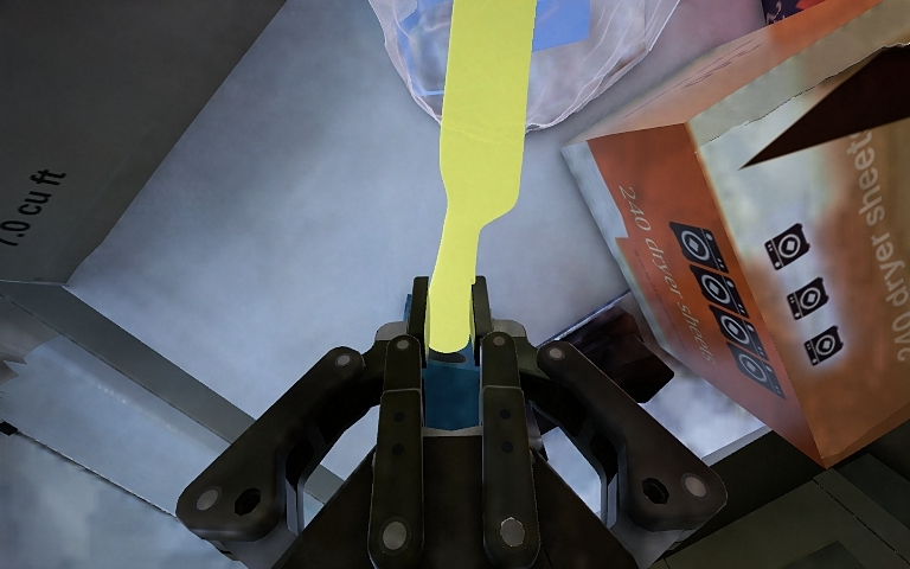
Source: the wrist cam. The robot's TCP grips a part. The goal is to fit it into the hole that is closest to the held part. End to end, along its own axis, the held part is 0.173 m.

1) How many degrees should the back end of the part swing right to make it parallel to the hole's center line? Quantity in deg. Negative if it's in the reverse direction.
2
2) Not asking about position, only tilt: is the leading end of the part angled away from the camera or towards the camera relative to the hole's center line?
Away
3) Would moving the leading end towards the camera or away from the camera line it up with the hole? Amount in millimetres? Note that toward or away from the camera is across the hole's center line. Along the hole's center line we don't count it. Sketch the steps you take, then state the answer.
Leading end at [445, 350], hole at [440, 355]
Gap along the axis ≈ 2.3 mm
Pushed straight in, it lands at [444, 354]
Its miss has a component of 1.7 px away from the camera
Scale that way ≈ 0.95 px/mm
Offset = 1.7 / 0.95 = 1.8 mm
=> Towards, 1.8 mm
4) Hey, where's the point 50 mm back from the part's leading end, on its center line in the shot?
[455, 292]
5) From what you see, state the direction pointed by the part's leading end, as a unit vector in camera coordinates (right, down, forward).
[-0.11, 0.67, 0.74]
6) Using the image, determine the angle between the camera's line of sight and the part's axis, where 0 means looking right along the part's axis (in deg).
31°
